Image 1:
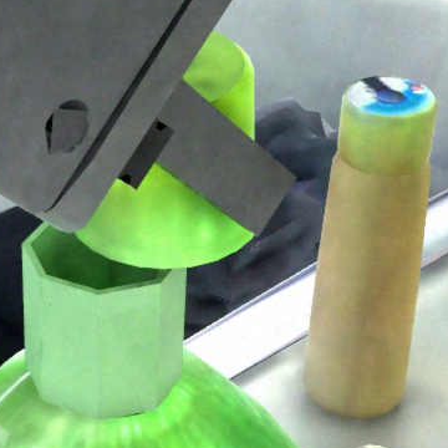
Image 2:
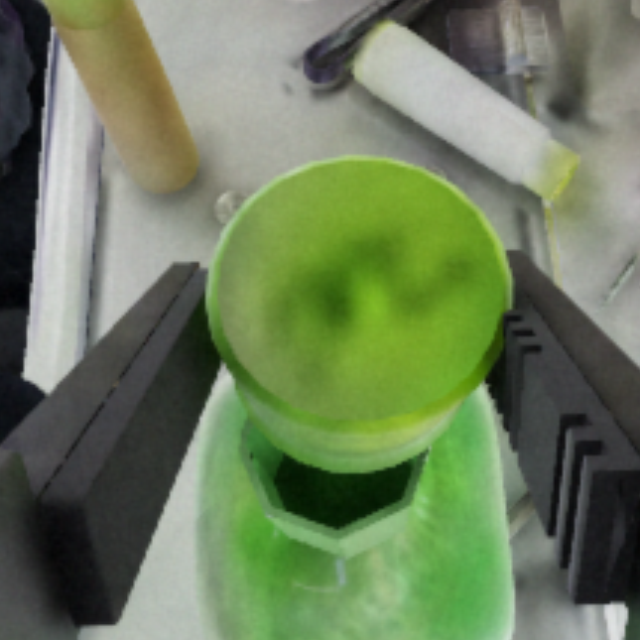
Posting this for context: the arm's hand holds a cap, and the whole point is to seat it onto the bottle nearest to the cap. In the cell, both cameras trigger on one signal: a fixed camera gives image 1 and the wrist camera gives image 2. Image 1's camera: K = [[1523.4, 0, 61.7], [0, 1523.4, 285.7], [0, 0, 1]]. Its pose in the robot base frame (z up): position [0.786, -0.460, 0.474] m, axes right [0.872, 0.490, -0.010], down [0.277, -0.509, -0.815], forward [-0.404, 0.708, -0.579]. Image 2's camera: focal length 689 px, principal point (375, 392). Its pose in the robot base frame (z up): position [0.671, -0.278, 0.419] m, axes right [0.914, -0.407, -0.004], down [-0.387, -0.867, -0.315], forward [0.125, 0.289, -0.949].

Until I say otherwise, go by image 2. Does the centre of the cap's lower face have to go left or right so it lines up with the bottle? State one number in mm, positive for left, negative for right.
4.7

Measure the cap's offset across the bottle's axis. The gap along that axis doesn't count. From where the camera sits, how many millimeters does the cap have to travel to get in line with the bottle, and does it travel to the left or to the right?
4.7 mm, to the left

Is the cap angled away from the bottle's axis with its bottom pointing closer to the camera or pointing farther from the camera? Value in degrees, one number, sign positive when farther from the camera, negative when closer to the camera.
5

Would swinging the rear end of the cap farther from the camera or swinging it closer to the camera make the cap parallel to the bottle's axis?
Farther

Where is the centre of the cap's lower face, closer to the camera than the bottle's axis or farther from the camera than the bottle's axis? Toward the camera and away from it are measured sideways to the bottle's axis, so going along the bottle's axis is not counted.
Farther

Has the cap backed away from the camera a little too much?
Yes
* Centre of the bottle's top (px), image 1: (104, 246)
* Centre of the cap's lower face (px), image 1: (165, 210)
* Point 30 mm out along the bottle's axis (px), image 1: (105, 105)
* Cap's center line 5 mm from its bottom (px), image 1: (164, 189)
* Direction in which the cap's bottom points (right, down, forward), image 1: [0.08, 0.78, 0.62]
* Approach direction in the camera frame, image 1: [0.01, 0.82, 0.58]
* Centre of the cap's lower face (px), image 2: (352, 354)
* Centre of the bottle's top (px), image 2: (334, 439)
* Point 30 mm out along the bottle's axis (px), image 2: (319, 373)
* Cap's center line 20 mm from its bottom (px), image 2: (347, 310)
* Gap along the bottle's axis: 4.6 mm
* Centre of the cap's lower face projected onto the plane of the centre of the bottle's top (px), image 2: (353, 365)
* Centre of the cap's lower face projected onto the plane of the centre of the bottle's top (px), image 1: (164, 231)

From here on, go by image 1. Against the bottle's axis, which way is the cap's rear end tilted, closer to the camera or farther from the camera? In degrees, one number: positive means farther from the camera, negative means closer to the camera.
-4

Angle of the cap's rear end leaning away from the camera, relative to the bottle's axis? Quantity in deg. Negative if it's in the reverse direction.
-4
